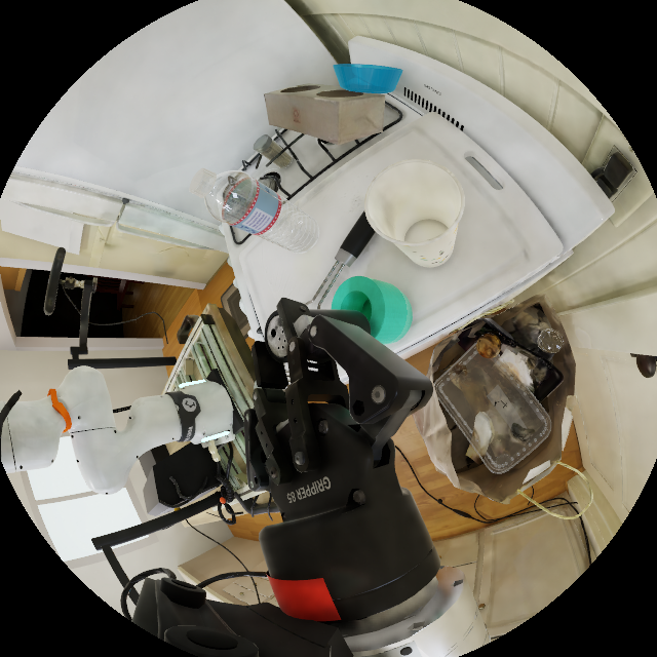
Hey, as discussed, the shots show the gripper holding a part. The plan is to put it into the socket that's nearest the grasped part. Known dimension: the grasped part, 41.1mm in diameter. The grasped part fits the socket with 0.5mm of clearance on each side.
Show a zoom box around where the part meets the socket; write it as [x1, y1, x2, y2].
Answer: [210, 270, 400, 460]
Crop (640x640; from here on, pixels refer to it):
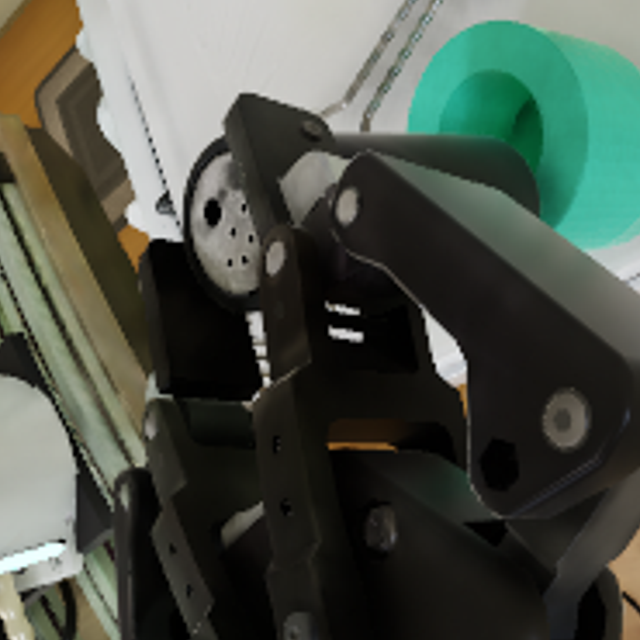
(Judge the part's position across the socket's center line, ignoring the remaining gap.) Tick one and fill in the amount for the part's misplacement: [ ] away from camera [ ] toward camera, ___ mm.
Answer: Toward camera, 4.2 mm
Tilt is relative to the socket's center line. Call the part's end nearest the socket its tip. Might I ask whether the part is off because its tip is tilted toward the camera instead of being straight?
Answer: No
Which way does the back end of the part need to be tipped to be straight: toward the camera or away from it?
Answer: The back end needs to be tipped away from the camera.
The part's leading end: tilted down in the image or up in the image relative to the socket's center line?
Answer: up
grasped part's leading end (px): (482, 204)
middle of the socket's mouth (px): (487, 139)
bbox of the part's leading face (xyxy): [426, 135, 542, 274]
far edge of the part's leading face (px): (426, 201)
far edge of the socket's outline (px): (437, 139)
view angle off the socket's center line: 41°
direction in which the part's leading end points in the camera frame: [0.63, -0.04, 0.77]
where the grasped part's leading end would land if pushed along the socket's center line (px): (495, 204)
